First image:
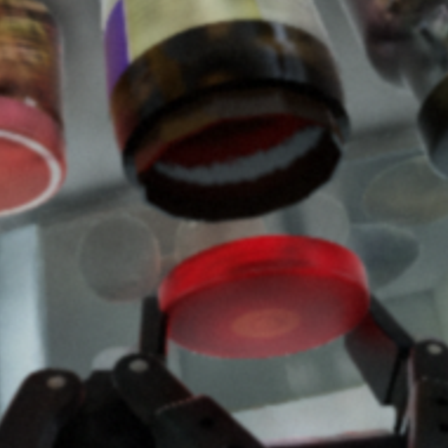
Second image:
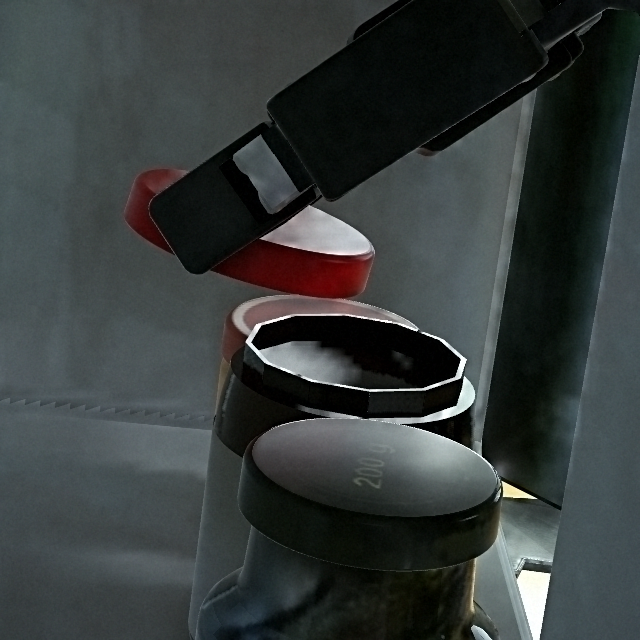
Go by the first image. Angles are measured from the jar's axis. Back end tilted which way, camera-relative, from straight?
Toward the camera.
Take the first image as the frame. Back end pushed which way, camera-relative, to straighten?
Away from the camera.
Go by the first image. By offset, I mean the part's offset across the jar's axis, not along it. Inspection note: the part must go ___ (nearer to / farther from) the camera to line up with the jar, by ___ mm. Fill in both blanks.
Nearer to, 31.7 mm
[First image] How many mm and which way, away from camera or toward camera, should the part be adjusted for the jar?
31.7 mm toward the camera.
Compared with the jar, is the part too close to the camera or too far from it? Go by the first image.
Too far
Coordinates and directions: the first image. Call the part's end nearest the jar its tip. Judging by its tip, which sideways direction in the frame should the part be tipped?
Left
